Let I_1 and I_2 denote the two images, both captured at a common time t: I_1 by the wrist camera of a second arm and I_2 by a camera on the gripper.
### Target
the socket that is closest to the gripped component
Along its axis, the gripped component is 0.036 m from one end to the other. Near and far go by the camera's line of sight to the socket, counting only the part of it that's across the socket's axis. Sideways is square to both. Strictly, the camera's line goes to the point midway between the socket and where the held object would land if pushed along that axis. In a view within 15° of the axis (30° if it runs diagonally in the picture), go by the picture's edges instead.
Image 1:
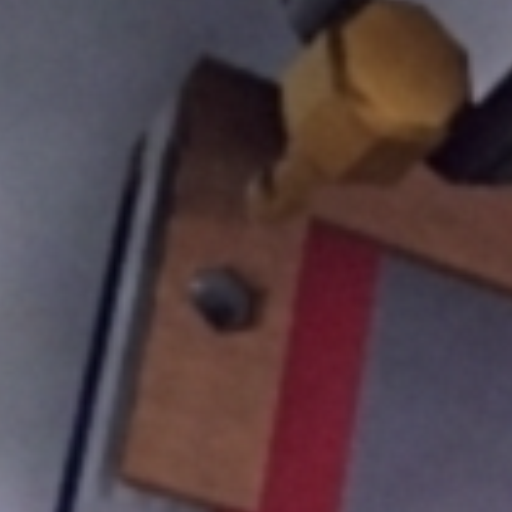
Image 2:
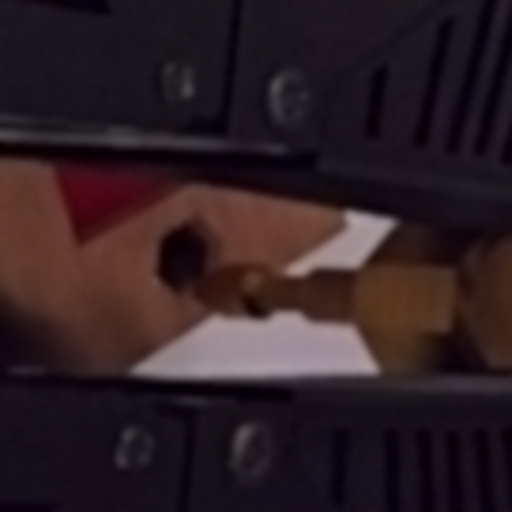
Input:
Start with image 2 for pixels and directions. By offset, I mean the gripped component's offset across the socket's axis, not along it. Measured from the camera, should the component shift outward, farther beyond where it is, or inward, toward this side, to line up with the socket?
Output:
Outward
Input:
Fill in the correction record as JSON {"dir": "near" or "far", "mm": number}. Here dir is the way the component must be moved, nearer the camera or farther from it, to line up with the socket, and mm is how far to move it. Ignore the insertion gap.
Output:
{"dir": "far", "mm": 5.8}
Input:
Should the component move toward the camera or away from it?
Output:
away
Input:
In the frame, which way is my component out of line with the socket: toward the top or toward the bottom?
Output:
bottom
